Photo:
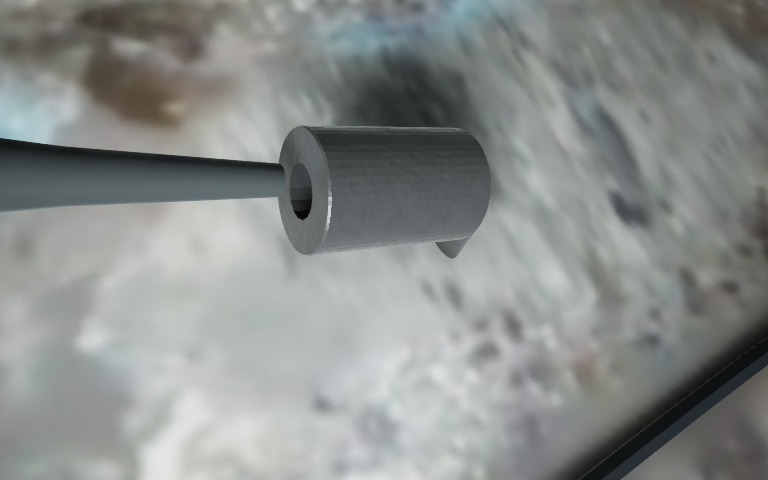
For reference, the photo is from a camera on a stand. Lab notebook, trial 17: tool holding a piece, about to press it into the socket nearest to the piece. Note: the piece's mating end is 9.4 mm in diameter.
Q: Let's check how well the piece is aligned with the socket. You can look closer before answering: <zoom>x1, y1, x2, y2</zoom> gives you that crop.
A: <zoom>80, 90, 350, 360</zoom>
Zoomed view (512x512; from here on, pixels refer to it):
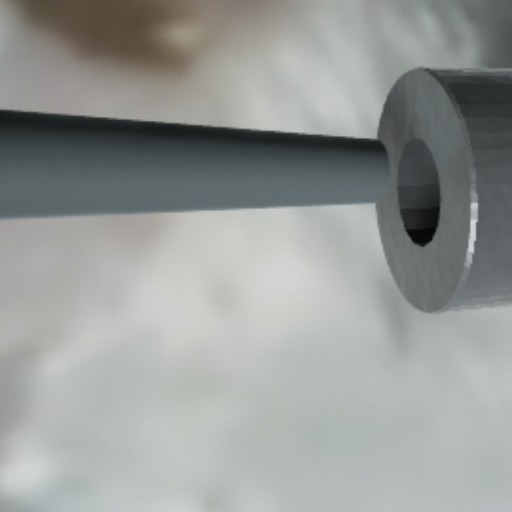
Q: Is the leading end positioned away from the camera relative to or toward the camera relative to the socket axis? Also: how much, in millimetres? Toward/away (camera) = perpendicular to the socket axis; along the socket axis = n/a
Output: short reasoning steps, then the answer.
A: Leading end at [375, 171], socket at [418, 192]
Gap along the axis ≈ 6.6 mm
Pushed straight in, it lands at [427, 169]
Its miss has a component of 10.6 px toward the camera
Scale that way ≈ 3.27 px/mm
Offset = 10.6 / 3.27 = 3.2 mm
Final answer: toward, 3.2 mm
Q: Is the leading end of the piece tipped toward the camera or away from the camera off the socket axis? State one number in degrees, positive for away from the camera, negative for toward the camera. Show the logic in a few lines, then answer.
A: Leading end at [375, 171]
30 mm back along its center line: [105, 166]
If it were straight, that would be at [102, 180]
The difference has a component of 3.4 px toward the camera
At about 1.5 px/mm, that's 3.4 / 1.5 = 2.3 mm
Its rear end leans asin(2.3 / 30) = 4° that way, so its leading end points away from the camera
Final answer: 4
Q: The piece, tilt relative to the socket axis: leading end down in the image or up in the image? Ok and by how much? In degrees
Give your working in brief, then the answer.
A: Leading end at [375, 171]
30 mm back along its center line: [105, 166]
If it were straight, that would be at [102, 180]
The difference has a component of 13.8 px up in the image
At about 9.79 px/mm, that's 13.8 / 9.79 = 1.4 mm
Its rear end leans asin(1.4 / 30) = 3° that way, so its leading end points down in the image
Final answer: down, 3 degrees
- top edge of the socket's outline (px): [415, 137]
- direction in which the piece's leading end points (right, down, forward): [0.81, -0.04, 0.58]
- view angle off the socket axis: 67 degrees
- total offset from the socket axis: 4.3 mm
